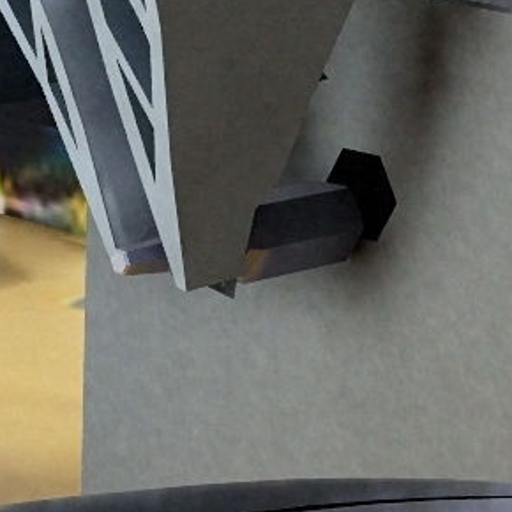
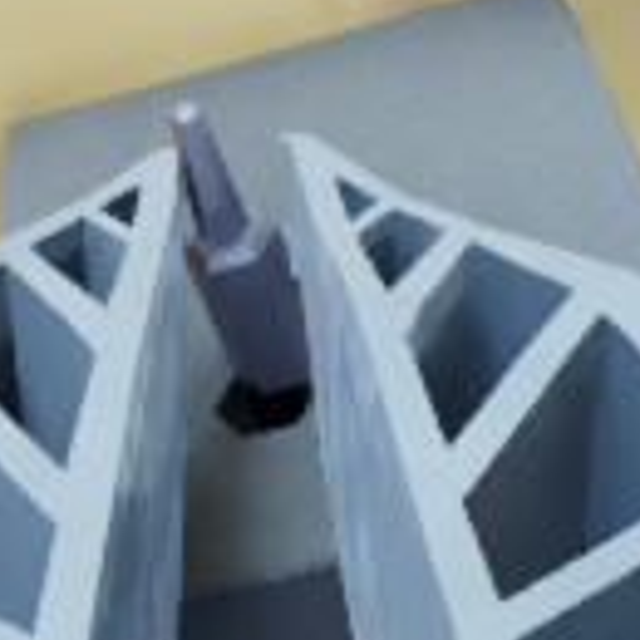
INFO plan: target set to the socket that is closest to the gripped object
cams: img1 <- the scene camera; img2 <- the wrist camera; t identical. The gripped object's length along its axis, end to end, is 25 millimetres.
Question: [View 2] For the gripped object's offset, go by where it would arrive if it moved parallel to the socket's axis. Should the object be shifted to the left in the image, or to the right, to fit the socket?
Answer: It should be shifted to the left.
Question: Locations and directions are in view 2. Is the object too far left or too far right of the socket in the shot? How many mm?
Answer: Right, 2.1 mm
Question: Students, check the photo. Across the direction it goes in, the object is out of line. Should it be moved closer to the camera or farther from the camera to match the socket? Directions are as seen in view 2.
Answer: Closer
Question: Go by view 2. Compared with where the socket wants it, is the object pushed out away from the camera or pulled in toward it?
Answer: Pushed out
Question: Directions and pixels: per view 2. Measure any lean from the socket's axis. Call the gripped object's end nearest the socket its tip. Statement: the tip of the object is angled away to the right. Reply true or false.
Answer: true
